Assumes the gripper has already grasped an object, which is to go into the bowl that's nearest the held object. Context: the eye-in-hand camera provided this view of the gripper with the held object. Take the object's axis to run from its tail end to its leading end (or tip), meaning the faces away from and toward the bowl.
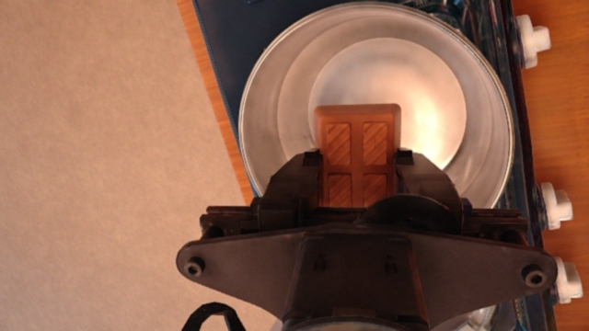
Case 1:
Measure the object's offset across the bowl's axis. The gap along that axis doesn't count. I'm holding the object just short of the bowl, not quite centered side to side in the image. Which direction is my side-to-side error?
Rightward.
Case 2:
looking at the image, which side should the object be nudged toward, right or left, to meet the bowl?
left
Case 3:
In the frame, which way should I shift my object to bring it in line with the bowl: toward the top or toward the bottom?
top
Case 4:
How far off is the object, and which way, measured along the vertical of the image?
13.6 mm toward the bottom
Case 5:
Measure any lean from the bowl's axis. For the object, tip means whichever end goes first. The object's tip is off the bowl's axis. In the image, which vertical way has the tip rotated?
Down
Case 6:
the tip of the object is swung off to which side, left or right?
left
